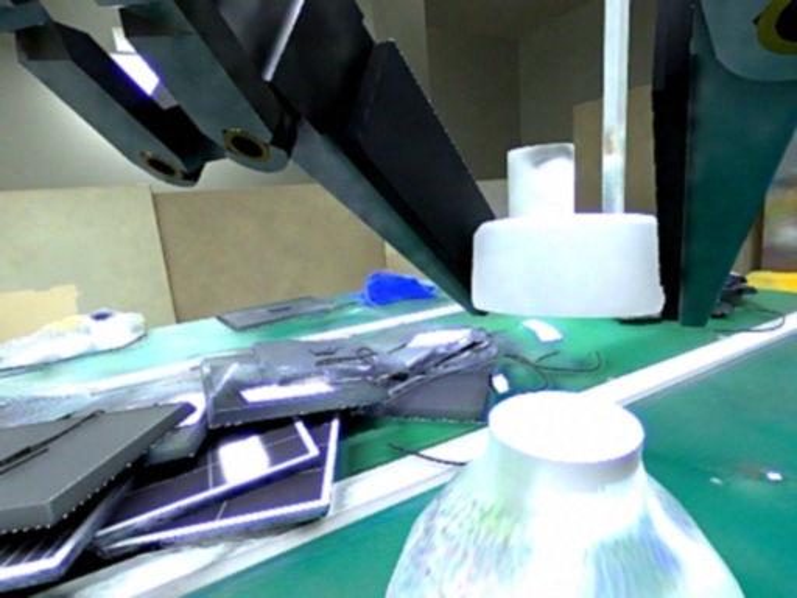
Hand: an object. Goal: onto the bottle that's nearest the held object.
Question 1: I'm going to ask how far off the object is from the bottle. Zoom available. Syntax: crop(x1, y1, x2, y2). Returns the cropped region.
crop(390, 200, 740, 550)
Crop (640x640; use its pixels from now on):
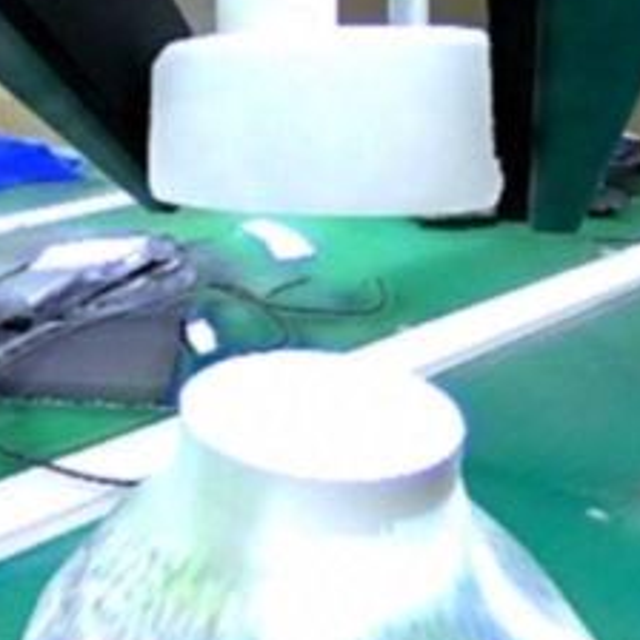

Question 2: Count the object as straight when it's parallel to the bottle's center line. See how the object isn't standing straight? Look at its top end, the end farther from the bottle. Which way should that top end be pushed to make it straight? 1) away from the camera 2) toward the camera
2

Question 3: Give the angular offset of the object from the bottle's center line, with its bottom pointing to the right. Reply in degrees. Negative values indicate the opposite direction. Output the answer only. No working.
-1.4

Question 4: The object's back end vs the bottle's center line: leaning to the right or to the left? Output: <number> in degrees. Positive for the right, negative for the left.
1.4

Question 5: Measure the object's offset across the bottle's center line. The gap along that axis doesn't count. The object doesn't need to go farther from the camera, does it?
No, it doesn't.
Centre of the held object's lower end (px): (312, 196)
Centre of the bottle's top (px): (313, 405)
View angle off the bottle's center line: 62.5 degrees
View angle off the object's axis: 84.4 degrees

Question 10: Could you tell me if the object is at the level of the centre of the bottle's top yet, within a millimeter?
No
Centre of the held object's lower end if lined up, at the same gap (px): (311, 202)
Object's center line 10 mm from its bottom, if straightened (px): (312, 107)
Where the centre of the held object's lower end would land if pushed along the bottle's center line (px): (314, 395)
